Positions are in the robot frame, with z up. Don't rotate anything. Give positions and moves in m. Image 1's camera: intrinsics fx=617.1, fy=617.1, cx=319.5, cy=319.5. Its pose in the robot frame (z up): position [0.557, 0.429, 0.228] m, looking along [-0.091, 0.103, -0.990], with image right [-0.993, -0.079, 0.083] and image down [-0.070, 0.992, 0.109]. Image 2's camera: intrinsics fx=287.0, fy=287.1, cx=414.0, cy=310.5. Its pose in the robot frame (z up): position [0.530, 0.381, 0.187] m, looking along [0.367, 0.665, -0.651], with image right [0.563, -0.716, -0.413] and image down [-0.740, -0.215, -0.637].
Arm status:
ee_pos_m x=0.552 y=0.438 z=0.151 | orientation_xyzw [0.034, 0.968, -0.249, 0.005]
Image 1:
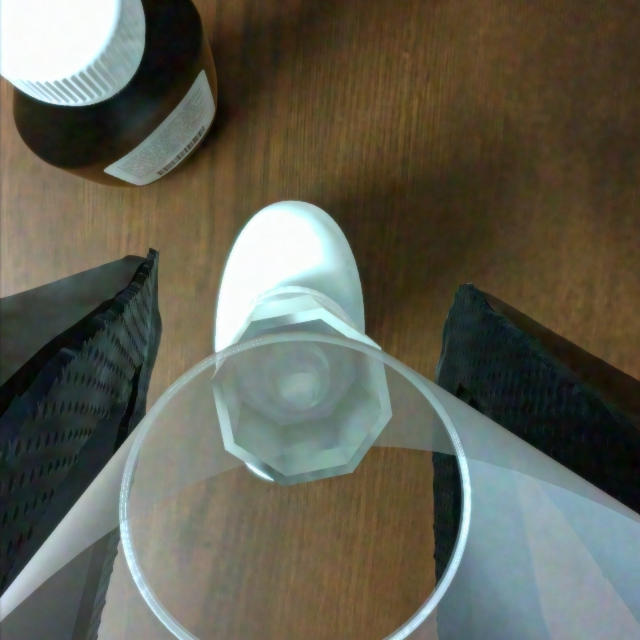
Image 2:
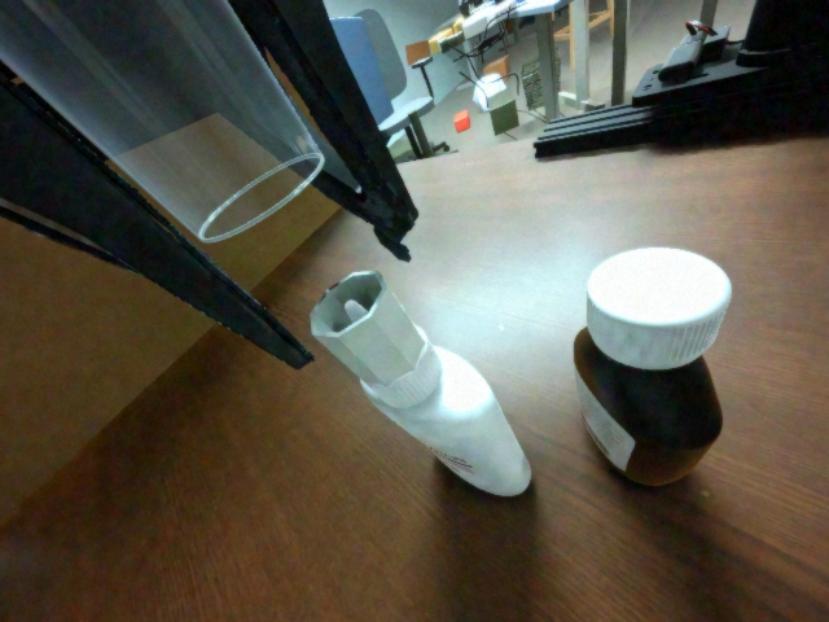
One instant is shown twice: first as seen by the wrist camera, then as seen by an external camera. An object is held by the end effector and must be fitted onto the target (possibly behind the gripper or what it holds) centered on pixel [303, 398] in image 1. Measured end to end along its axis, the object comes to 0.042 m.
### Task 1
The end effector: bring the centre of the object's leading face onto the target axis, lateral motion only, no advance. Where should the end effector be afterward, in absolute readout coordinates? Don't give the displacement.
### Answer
x=0.550 y=0.436 z=0.151
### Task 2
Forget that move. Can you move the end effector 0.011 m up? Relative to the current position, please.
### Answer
x=0.000 y=0.000 z=0.011
